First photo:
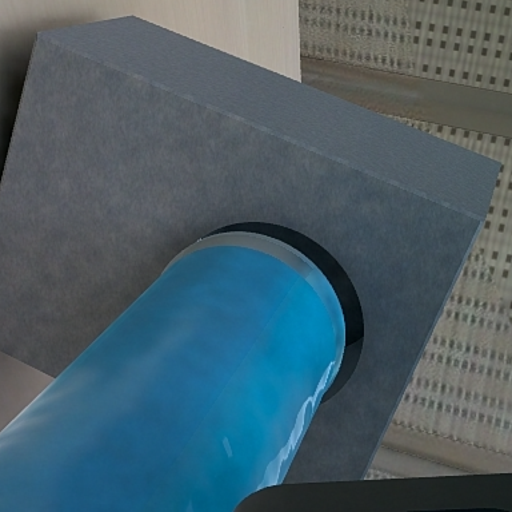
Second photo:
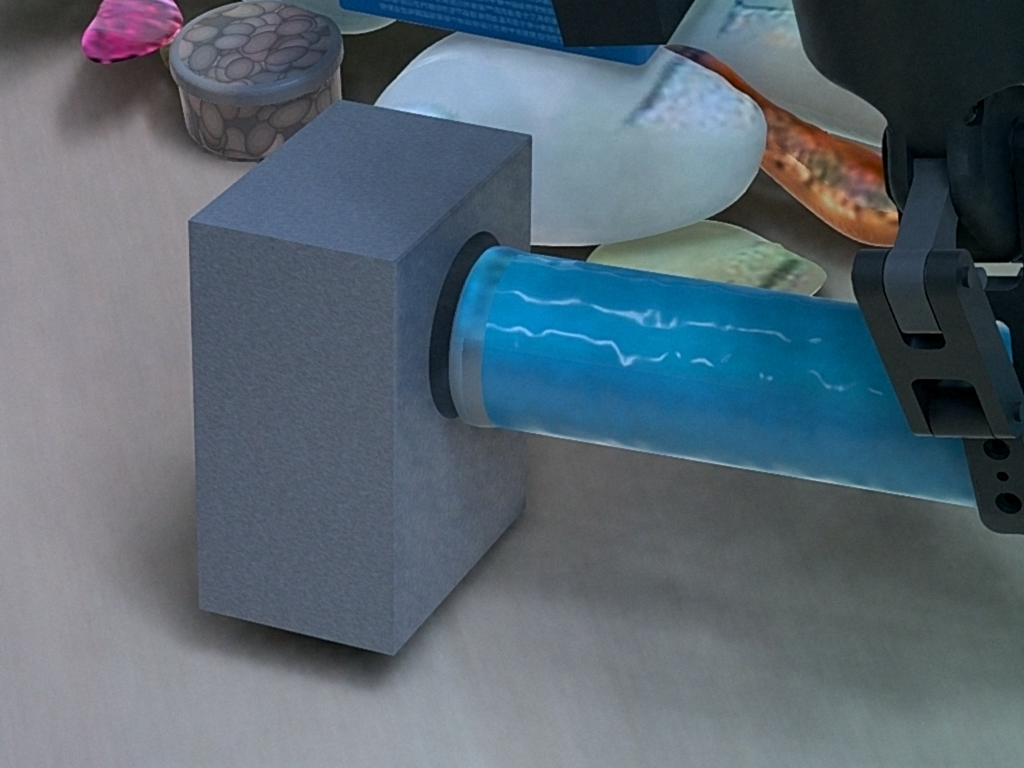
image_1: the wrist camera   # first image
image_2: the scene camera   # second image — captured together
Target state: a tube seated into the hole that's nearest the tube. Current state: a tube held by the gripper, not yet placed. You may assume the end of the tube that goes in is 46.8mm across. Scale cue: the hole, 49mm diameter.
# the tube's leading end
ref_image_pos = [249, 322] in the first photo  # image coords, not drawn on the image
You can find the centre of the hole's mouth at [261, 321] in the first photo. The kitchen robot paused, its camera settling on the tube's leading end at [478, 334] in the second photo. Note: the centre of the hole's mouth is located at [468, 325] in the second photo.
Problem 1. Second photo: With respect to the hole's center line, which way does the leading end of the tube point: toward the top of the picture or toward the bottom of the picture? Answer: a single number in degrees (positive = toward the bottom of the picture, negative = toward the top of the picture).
2
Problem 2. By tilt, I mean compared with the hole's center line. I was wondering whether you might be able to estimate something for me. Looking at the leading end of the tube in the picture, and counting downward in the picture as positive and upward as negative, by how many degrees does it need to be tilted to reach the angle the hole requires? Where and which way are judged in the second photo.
-2°
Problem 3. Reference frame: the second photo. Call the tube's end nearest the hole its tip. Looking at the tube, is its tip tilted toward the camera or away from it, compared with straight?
toward
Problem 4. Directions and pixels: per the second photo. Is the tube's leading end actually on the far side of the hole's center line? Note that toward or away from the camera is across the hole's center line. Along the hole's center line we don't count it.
Yes
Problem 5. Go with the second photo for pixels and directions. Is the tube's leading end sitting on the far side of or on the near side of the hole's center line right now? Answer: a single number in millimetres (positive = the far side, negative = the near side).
1.1
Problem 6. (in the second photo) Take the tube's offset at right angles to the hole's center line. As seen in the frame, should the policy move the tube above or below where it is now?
Above
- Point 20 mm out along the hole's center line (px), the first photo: [235, 354]
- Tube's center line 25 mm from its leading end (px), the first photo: [215, 370]
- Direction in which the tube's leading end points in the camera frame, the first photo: [0.33, -0.34, 0.88]
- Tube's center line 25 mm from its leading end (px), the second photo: [570, 349]
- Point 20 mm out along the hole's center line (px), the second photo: [539, 339]
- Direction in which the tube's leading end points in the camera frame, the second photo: [-0.94, -0.15, 0.32]
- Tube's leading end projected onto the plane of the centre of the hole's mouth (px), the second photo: [468, 332]
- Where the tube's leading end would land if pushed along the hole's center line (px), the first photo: [253, 318]
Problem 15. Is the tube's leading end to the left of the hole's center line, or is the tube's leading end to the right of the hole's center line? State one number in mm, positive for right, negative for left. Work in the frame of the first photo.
-2.1
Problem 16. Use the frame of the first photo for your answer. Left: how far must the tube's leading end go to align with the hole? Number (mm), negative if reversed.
-2.1
